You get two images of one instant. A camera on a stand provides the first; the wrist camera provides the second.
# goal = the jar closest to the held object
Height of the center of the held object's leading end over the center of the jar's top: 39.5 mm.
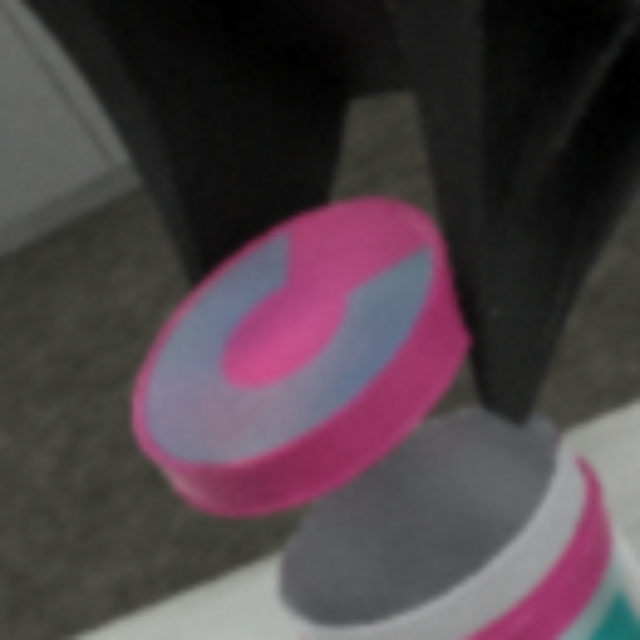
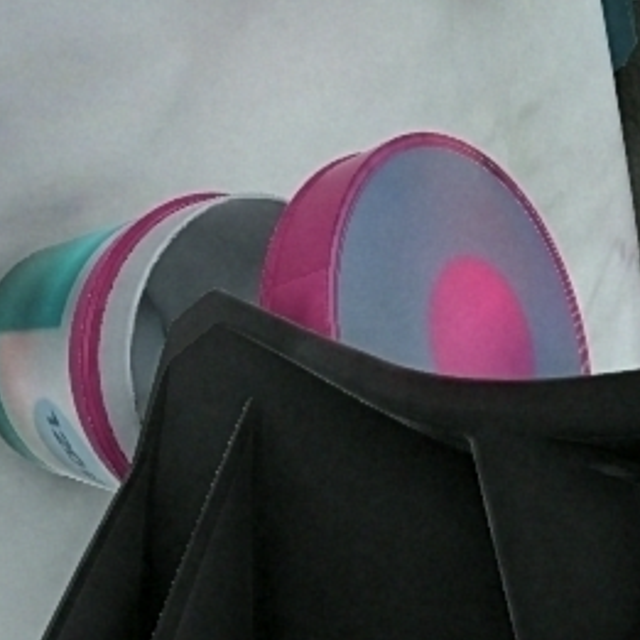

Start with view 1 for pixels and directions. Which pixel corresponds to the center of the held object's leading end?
(317,371)

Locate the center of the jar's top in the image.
(415,512)

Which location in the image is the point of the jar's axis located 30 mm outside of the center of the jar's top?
(343,405)

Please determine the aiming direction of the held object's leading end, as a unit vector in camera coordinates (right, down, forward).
[0.50, 0.63, 0.59]

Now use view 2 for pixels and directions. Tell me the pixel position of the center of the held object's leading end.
(427,357)

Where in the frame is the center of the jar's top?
(271,359)

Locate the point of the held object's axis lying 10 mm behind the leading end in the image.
(475,346)

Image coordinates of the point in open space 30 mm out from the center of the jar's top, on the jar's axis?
(382,358)

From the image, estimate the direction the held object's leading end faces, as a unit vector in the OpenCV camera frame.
[-0.80, 0.22, 0.56]

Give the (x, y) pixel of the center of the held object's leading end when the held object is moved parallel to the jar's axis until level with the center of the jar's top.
(274,359)

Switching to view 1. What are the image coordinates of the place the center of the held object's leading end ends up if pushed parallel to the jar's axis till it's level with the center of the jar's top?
(412,513)

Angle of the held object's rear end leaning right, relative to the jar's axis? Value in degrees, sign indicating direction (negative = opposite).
-4.2

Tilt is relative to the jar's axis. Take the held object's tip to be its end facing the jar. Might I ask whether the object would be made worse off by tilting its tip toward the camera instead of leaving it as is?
No

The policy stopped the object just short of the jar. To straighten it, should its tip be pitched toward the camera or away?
Its tip should be pitched toward the camera.

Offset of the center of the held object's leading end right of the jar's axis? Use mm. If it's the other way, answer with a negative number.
-0.6
